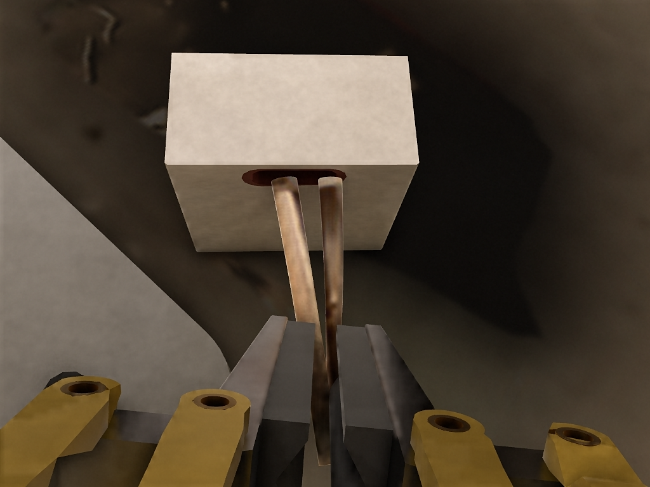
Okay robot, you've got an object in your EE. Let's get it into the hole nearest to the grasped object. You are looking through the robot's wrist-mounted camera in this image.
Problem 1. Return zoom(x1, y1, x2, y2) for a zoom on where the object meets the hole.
zoom(200, 100, 570, 470)
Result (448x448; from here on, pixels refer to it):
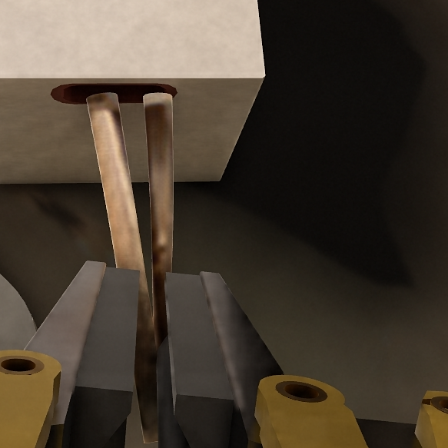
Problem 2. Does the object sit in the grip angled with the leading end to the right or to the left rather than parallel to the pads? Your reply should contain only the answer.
left
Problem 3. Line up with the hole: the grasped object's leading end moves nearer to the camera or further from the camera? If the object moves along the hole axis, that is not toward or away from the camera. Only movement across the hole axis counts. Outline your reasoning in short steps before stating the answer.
Leading end at (129, 94), hole at (114, 94)
Gap along the axis ≈ 1.6 mm
Pushed straight in, it lands at (128, 88)
Its miss has a component of 4.9 px nearer to the camera
Scale that way ≈ 1.82 px/mm
Offset = 4.9 / 1.82 = 2.7 mm
Answer: further
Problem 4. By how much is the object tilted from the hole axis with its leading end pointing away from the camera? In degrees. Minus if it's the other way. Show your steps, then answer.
Leading end at (129, 94)
50 mm back along its center line: (149, 283)
If it were straight, that would be at (134, 286)
The difference has a component of 1.7 px nearer to the camera
At about 0.99 px/mm, that's 1.7 / 0.99 = 1.7 mm
Its tail end leans asin(1.7 / 50) = 2° that way, so its leading end points further from the camera
Answer: +2
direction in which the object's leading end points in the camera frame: [-0.10, -0.91, 0.40]
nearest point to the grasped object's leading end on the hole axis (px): (114, 99)
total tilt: 4°
